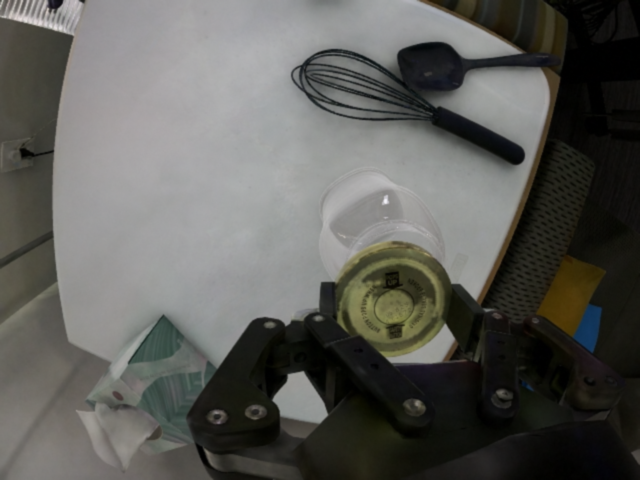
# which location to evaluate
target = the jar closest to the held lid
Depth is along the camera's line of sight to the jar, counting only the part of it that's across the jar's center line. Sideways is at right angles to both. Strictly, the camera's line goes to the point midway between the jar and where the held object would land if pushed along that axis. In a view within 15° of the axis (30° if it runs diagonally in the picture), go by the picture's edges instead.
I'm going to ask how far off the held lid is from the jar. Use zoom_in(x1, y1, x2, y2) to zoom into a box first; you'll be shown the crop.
zoom_in(240, 170, 490, 420)
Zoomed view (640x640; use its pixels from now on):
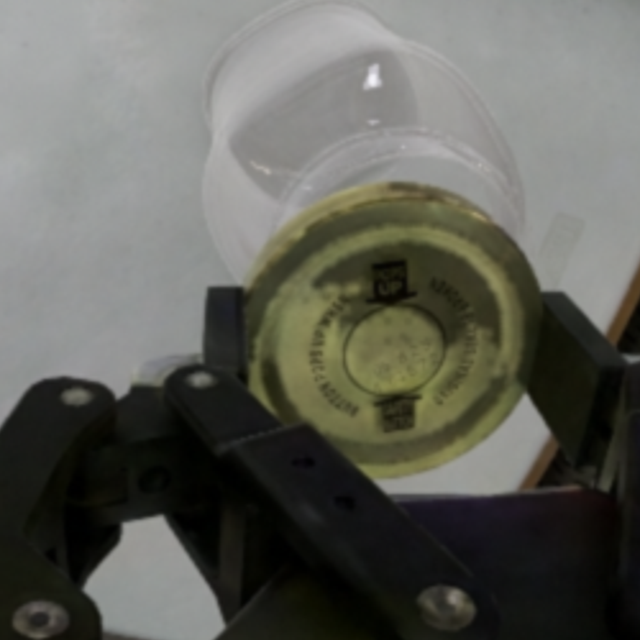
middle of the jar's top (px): [408, 278]
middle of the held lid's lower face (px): [384, 328]
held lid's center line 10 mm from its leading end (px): [393, 350]
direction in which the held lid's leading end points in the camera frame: [0.03, -0.27, 0.96]
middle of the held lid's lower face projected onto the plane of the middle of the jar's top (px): [379, 314]
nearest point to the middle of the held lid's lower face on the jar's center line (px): [415, 292]
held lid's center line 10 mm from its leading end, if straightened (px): [394, 353]

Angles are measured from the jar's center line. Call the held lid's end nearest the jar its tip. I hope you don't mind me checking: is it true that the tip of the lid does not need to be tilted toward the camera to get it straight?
No

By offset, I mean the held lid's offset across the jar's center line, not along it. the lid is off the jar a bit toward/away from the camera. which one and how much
away, 5.1 mm

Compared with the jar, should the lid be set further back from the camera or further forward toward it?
Further forward
